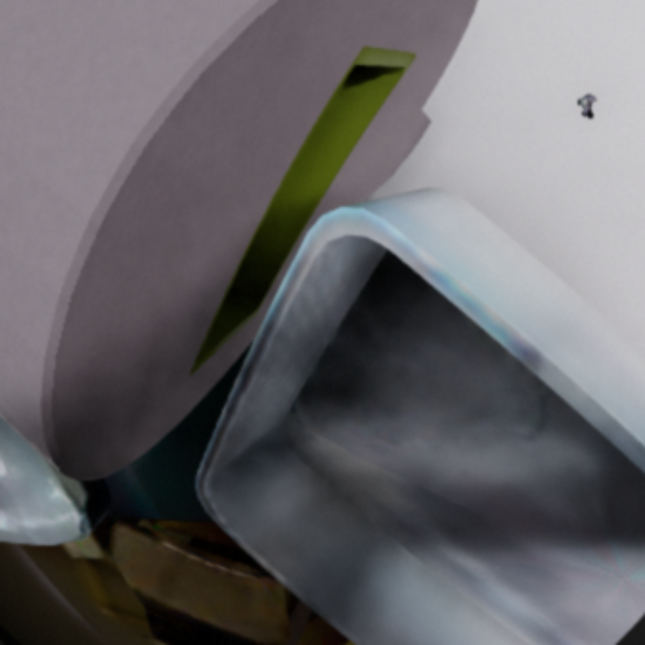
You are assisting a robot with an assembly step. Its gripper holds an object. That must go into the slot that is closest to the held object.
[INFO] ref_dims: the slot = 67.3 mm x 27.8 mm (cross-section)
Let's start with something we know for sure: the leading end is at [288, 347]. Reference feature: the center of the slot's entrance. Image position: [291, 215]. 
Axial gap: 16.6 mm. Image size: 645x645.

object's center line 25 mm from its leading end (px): [407, 450]
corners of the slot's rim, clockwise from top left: [354, 65], [406, 67], [258, 308], [195, 364]
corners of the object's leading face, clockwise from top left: [324, 202], [419, 182], [273, 422], [191, 488]
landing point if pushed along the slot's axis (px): [209, 287]
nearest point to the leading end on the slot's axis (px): [359, 265]
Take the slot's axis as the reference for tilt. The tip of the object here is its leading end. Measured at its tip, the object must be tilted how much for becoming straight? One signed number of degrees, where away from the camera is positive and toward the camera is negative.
-10.7°
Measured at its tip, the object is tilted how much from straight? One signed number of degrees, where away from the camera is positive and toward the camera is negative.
+10.7°
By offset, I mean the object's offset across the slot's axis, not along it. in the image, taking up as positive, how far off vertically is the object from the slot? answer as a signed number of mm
-18.6 mm
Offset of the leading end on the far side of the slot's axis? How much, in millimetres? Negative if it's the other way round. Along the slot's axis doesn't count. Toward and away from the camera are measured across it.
-16.5
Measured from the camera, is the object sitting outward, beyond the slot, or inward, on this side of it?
Inward
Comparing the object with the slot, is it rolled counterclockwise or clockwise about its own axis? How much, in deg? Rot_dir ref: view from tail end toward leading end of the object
0.3° counterclockwise
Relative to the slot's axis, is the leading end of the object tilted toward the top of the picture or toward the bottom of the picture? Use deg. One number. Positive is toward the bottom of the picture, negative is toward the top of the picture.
-4.3
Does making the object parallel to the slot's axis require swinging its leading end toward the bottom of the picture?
yes
